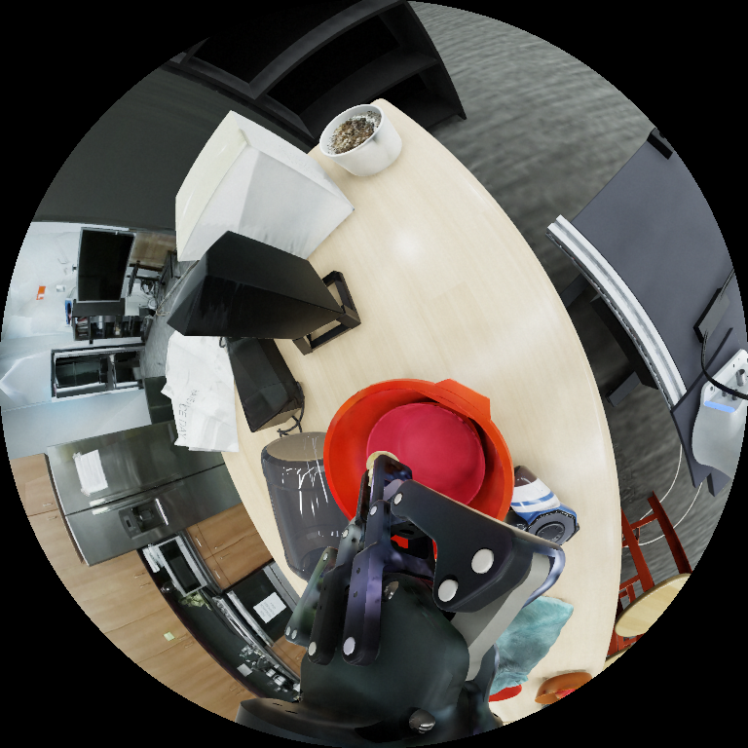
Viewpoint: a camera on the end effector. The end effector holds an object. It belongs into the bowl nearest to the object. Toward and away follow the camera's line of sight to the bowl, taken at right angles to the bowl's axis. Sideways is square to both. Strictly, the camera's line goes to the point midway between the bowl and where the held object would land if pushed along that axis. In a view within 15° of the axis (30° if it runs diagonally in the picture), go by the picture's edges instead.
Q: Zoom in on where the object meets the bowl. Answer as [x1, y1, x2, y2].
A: [180, 180, 610, 610]
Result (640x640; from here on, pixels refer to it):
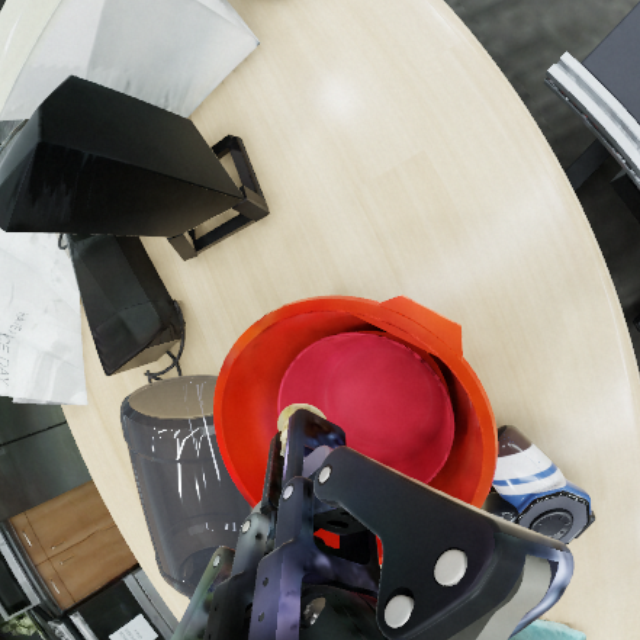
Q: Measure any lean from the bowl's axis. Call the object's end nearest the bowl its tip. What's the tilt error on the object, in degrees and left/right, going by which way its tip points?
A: 15.1° left
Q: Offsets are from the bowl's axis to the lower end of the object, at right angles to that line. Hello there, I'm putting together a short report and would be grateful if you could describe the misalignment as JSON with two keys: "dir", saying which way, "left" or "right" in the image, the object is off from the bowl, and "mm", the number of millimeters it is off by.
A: {"dir": "left", "mm": 18.7}
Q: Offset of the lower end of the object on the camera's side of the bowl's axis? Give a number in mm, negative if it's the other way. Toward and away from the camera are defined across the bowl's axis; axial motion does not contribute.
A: 14.3
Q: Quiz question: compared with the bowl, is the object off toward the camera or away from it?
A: Toward it
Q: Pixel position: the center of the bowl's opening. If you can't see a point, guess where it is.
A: (335, 452)
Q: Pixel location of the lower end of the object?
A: (303, 425)
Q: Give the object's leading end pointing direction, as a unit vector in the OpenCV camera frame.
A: [0.24, -0.20, 0.95]
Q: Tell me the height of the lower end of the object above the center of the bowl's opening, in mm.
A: 20.5
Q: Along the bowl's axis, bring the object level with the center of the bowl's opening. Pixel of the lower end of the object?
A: (323, 407)
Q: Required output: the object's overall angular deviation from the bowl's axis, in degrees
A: 15.9
